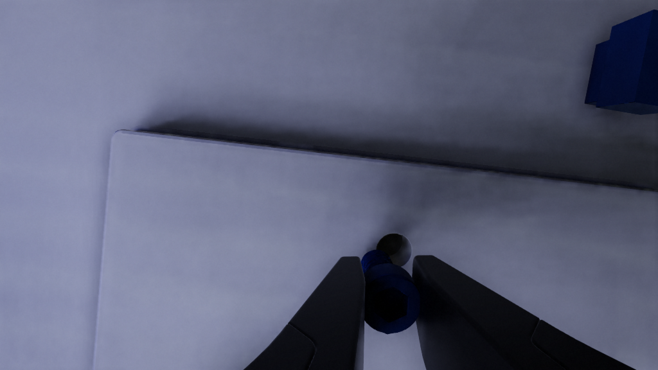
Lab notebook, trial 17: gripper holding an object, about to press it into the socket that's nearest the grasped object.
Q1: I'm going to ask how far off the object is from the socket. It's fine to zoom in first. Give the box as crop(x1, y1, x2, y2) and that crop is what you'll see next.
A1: crop(330, 220, 440, 330)
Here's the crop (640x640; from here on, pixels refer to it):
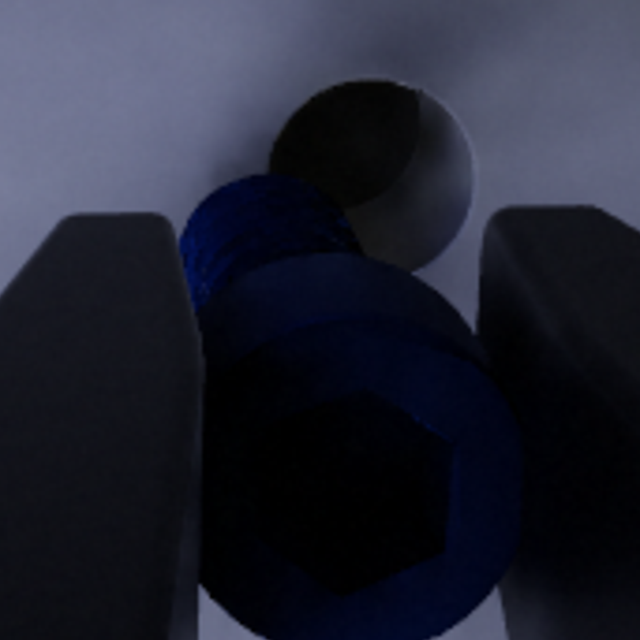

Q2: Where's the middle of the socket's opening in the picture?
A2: (371, 181)

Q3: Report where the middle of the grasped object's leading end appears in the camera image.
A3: (264, 258)

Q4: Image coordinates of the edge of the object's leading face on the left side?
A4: (172, 259)

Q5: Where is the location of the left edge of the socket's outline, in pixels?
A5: (269, 181)

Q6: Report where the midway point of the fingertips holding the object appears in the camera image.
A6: (286, 342)

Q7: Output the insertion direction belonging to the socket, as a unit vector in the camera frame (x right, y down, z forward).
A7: [-0.02, -0.08, 1.00]

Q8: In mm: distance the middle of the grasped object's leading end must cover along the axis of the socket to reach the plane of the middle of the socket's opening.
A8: Unclear from nearly end-on: probably 0 to 7 mm. A look from the side would help.

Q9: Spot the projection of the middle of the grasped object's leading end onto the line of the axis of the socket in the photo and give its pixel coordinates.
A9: (373, 184)

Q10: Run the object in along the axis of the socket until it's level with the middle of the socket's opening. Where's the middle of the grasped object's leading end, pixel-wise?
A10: (263, 255)

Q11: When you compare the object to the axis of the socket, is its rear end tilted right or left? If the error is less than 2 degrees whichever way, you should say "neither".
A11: neither

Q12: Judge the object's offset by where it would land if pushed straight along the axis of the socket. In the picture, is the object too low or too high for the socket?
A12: It's too low in the picture.

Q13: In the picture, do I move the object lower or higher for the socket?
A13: Move it higher in the picture.

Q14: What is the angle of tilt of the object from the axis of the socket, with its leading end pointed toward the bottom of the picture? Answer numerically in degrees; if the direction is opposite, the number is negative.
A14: -2.6

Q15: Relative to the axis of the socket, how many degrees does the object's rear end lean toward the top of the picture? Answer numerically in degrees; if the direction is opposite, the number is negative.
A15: -2.6

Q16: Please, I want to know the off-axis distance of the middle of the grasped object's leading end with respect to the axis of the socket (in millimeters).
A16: 5.8 mm
